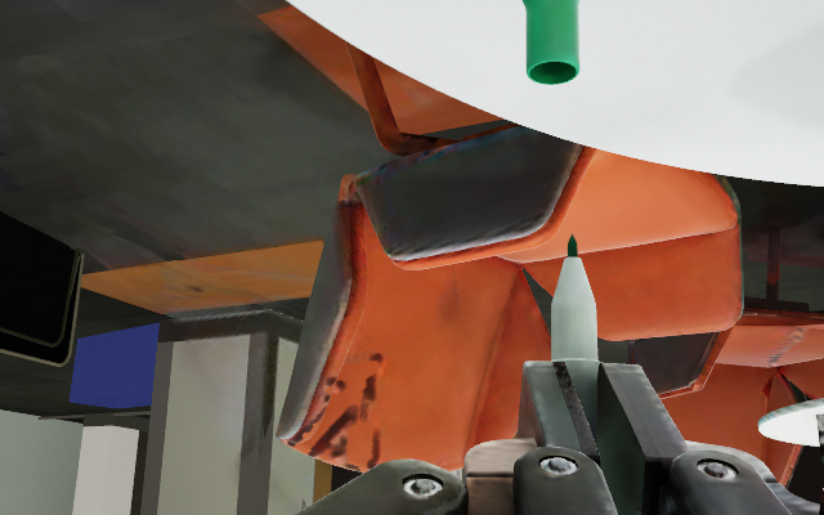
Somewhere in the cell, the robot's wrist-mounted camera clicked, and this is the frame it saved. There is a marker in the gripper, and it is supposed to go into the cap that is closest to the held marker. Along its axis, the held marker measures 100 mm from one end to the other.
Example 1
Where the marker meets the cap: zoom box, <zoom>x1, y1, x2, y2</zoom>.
<zoom>370, 0, 770, 400</zoom>
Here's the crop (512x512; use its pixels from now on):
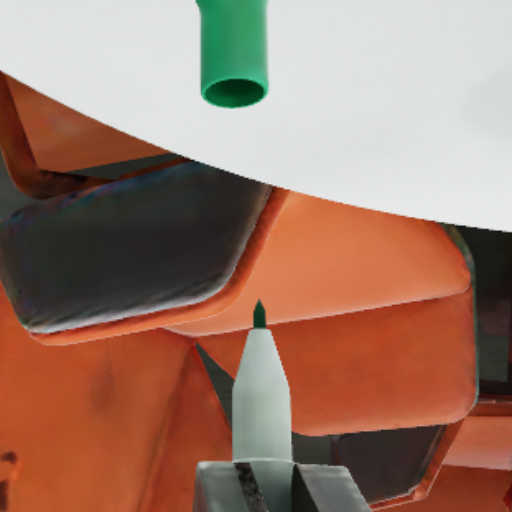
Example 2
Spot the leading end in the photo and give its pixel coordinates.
[259, 297]
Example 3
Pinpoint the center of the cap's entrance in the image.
[234, 93]
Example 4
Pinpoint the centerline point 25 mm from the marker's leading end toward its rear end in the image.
[262, 465]
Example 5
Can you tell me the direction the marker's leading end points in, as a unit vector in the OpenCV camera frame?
[0.02, -0.97, 0.24]
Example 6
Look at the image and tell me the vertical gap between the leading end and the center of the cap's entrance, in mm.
34 mm
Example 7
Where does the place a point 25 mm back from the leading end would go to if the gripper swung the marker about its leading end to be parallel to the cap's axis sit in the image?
[262, 463]
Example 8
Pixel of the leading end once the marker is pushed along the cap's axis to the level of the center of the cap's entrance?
[255, 93]
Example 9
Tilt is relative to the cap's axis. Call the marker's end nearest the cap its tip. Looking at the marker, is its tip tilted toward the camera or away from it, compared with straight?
toward
